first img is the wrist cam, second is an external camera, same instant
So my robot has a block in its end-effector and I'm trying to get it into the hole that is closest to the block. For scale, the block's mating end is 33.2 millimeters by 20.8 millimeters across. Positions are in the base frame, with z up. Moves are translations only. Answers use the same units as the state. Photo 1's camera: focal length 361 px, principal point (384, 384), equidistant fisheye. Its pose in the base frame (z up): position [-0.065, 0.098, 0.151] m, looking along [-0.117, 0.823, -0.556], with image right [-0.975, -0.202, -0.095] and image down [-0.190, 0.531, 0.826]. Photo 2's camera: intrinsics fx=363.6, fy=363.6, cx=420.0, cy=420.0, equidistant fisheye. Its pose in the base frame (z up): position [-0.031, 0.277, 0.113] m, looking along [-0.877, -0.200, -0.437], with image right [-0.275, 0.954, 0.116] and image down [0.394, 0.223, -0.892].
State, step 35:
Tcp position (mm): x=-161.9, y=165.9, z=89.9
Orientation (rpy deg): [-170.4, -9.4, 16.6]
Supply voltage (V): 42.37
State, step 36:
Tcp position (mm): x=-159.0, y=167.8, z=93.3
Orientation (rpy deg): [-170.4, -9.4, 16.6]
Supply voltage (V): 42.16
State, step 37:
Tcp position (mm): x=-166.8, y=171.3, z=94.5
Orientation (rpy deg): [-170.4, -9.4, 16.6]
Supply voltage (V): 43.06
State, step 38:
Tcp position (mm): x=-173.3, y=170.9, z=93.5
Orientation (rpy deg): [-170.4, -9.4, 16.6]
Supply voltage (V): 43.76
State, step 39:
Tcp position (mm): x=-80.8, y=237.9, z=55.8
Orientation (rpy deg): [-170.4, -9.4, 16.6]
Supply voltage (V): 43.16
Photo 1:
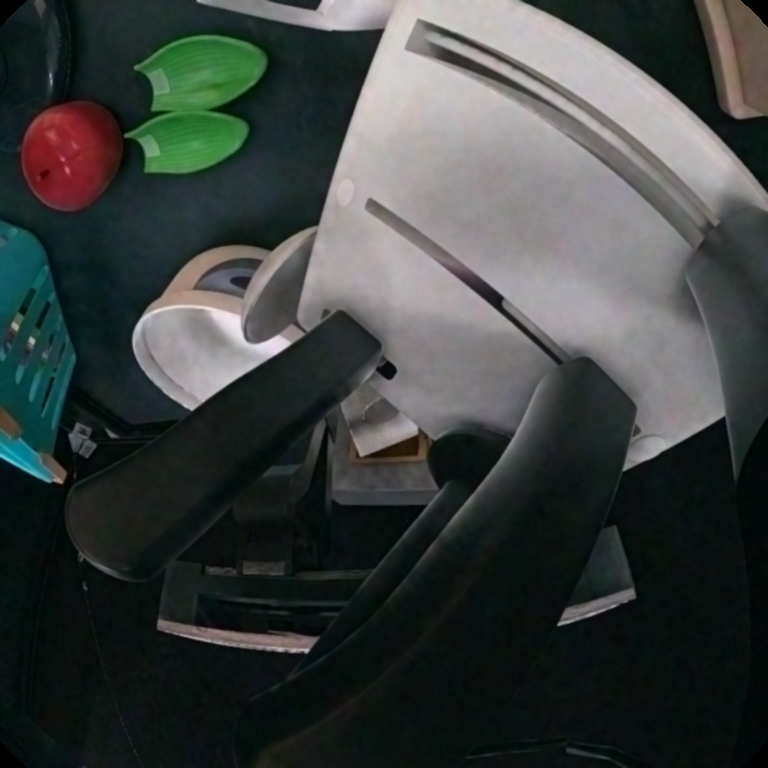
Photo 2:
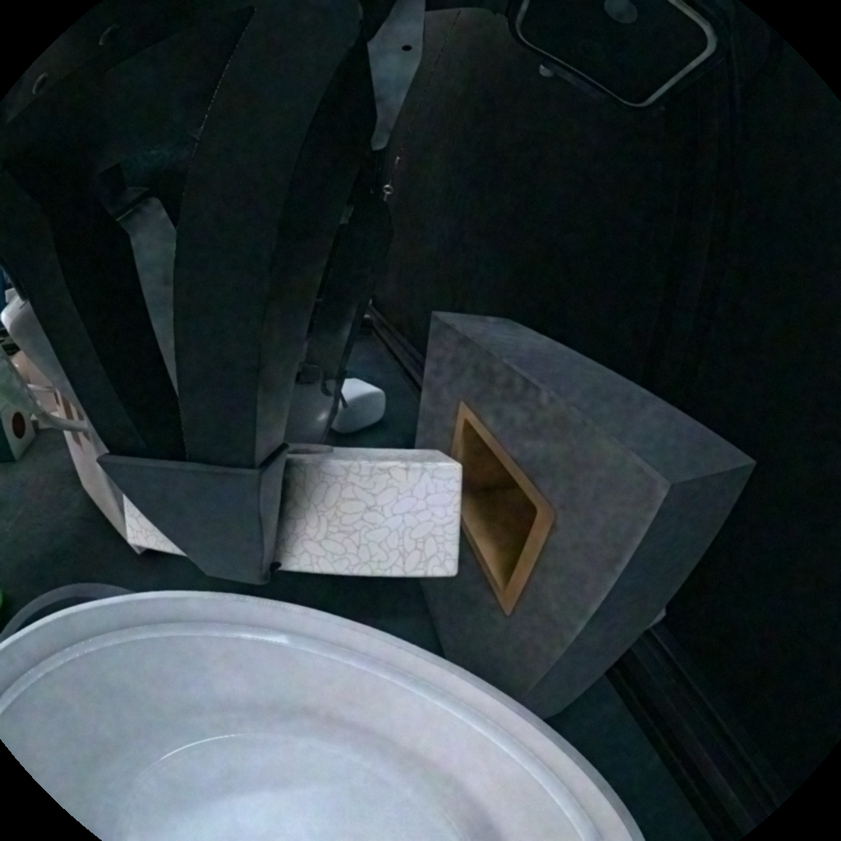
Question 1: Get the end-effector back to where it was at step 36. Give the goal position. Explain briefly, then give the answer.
Now at x=-80.8, y=237.9, z=55.8
Move by x=-78.2, y=-70.1, z=37.5
x: -80.8 - 78.2 = -159.0
y: 237.9 - 70.1 = 167.8
z: 55.8 + 37.5 = 93.3
Answer: x=-159.0, y=167.8, z=93.3
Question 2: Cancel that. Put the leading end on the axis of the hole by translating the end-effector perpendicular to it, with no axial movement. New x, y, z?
x=-80.6, y=238.0, z=55.8
